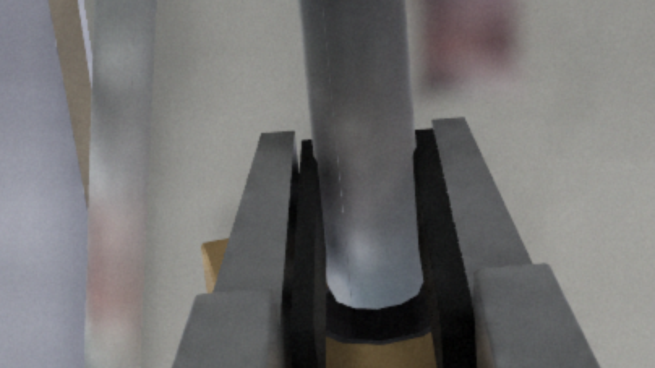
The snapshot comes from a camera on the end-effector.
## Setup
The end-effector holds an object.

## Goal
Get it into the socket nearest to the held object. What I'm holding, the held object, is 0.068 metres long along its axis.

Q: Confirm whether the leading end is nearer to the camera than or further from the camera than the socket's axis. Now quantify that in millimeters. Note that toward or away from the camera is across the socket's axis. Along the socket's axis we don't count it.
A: 3.7 mm further

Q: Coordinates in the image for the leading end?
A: (377, 290)

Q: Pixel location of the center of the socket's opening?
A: (381, 306)

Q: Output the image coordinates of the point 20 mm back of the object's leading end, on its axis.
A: (363, 137)

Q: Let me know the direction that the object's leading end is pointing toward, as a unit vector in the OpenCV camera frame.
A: [0.06, 0.94, 0.34]

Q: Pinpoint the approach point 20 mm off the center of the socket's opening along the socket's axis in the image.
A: (368, 149)

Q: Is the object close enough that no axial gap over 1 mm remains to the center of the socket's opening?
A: yes

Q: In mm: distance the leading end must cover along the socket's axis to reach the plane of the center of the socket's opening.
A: 0.2 mm

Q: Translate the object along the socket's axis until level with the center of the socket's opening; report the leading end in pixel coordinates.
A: (377, 292)

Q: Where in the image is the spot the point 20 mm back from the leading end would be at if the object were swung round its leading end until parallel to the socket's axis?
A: (364, 137)
